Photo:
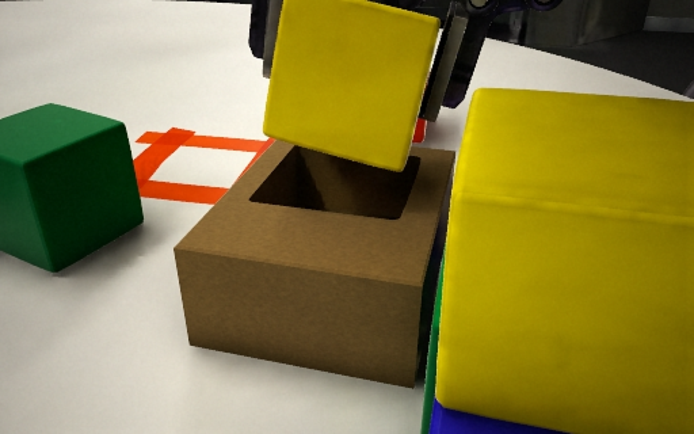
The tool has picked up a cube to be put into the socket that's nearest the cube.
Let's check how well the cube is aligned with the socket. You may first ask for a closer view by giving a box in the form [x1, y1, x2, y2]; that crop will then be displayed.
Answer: [130, 0, 460, 330]
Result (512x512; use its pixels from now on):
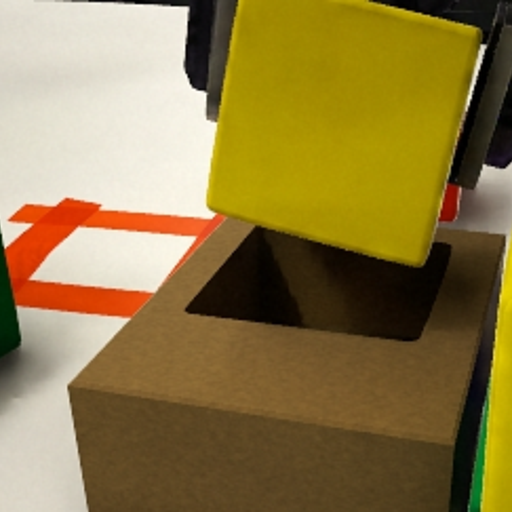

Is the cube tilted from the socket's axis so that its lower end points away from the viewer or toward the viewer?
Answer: toward

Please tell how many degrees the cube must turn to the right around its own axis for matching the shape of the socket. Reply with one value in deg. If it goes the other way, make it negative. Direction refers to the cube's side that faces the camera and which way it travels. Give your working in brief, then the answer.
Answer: Across its lower end, its midline runs from (231, 193) to (431, 247)
Matched to the socket, that would run from (233, 192) to (430, 249)
So it's rolled about 4° to the right
So: -4

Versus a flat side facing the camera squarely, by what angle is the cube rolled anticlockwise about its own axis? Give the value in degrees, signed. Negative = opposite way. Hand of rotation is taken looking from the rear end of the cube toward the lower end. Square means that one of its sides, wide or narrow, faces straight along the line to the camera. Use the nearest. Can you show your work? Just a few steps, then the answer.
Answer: Across its lower end, its midline runs from (231, 193) to (431, 247)
Square to the camera, that would run from (228, 195) to (431, 244)
So it's rolled about 7° clockwise
So: -7

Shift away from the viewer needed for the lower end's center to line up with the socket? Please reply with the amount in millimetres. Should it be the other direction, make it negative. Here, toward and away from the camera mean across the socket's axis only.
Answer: -0.7

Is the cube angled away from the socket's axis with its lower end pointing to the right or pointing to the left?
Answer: left

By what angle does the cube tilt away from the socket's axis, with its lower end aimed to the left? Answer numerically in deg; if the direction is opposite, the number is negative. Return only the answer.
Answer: 13

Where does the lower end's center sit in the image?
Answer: (330, 220)

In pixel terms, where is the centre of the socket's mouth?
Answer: (328, 275)

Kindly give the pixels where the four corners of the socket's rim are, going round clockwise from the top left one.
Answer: (258, 222), (455, 244), (419, 344), (181, 312)

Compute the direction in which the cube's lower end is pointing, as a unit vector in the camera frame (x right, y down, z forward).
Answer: [-0.23, 0.91, 0.34]

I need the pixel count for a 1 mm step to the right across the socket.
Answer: 4.1

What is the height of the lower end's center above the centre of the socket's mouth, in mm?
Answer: 14.4 mm

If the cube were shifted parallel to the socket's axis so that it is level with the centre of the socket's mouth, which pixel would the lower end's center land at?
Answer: (330, 274)
